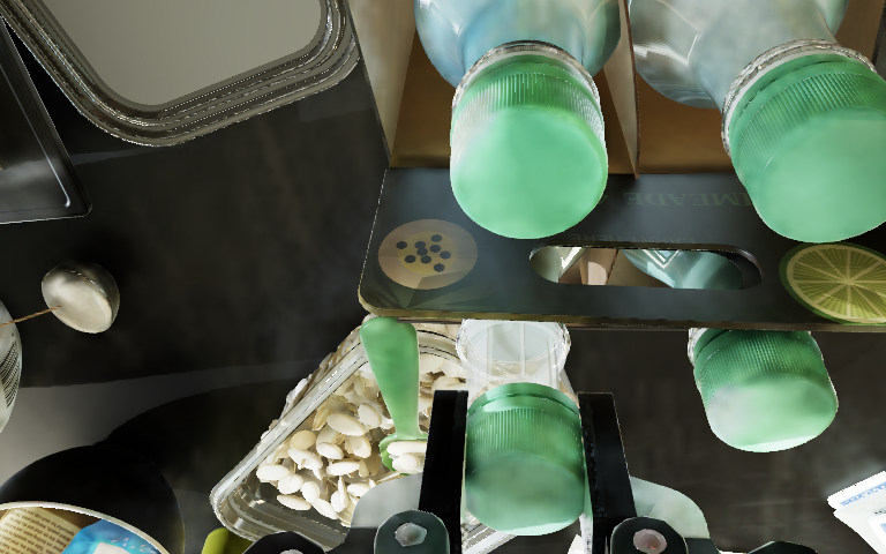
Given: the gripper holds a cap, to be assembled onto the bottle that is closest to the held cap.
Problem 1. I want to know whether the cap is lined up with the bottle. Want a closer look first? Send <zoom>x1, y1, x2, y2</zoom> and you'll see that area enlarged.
<zoom>400, 304, 650, 554</zoom>
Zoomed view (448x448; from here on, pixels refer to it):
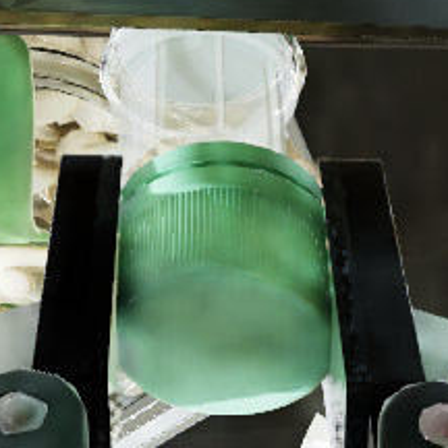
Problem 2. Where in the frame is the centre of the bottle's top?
[203, 182]
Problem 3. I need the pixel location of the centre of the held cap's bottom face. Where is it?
[221, 216]
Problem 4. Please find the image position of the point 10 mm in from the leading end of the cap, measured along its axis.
[223, 282]
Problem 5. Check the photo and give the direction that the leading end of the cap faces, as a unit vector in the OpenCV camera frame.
[0.07, -0.59, 0.81]
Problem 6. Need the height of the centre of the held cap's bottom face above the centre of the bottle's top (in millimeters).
3
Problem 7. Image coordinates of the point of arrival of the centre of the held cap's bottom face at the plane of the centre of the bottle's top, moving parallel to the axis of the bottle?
[221, 194]
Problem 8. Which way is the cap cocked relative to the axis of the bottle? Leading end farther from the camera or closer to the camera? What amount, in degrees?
5 deg farther
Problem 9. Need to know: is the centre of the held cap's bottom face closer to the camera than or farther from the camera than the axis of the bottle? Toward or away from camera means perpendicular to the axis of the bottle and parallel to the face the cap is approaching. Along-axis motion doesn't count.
farther
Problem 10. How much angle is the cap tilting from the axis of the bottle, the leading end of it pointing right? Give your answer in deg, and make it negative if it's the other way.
0
